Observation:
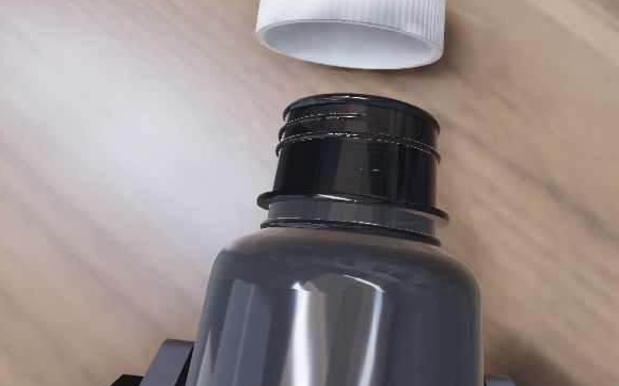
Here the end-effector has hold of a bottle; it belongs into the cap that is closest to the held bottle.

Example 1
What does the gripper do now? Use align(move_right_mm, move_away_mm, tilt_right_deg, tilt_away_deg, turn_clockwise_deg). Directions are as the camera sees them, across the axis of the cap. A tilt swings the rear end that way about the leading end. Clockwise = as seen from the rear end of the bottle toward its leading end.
align(-3.9, -8.1, 0, 14, 0)
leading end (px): (361, 121)
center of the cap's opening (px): (348, 48)
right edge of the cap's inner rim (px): (434, 57)
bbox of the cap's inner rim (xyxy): [263, 21, 436, 68]
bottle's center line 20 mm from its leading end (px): (351, 222)
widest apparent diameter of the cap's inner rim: 174 px
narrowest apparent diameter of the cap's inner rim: 43 px
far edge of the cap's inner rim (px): (348, 66)
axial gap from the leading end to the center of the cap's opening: 13.3 mm
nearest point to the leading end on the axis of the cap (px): (342, 115)
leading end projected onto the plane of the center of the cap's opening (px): (366, 59)
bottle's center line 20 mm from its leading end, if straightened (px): (351, 222)
